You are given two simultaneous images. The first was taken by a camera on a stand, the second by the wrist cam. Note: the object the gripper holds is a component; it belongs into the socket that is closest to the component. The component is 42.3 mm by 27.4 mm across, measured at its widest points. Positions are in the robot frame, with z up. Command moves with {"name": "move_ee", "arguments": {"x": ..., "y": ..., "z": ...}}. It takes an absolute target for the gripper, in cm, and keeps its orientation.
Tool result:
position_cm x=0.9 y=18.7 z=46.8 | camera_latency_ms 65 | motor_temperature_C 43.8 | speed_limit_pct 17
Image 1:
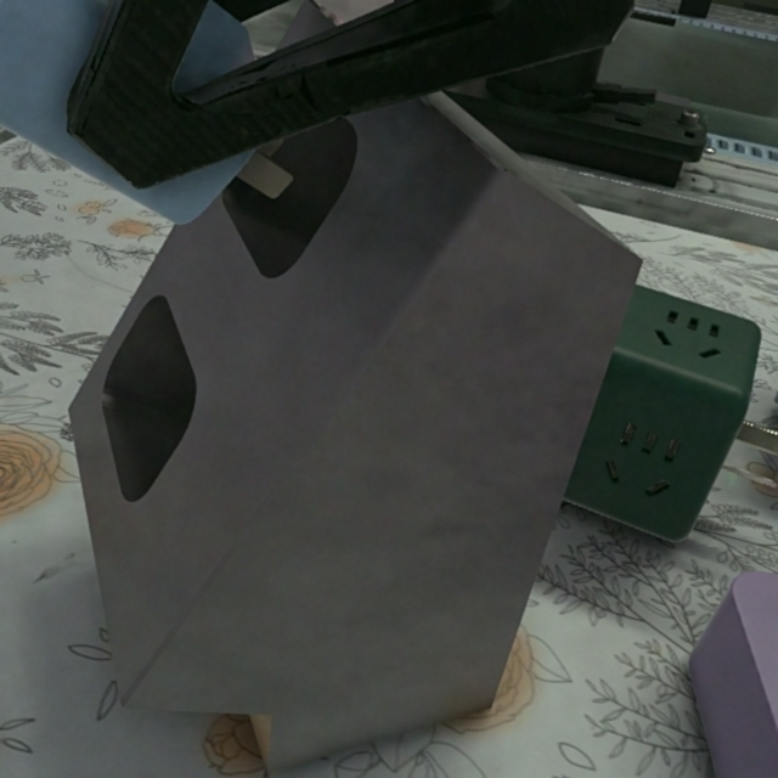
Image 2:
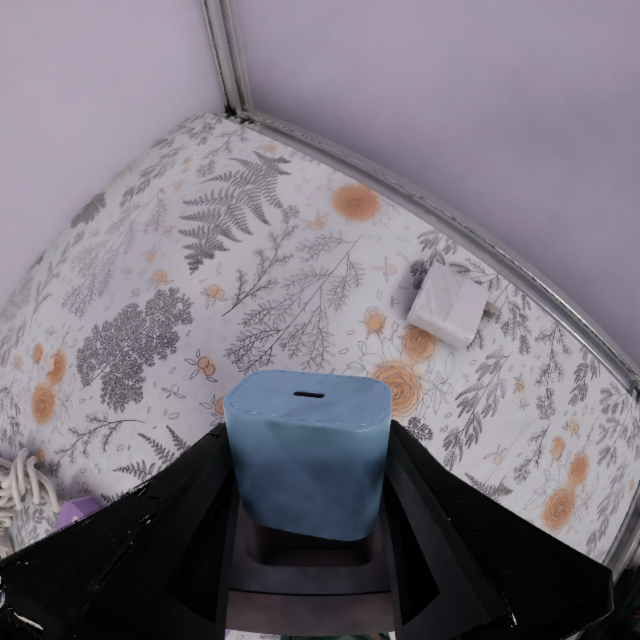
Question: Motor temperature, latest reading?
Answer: 43.8 C
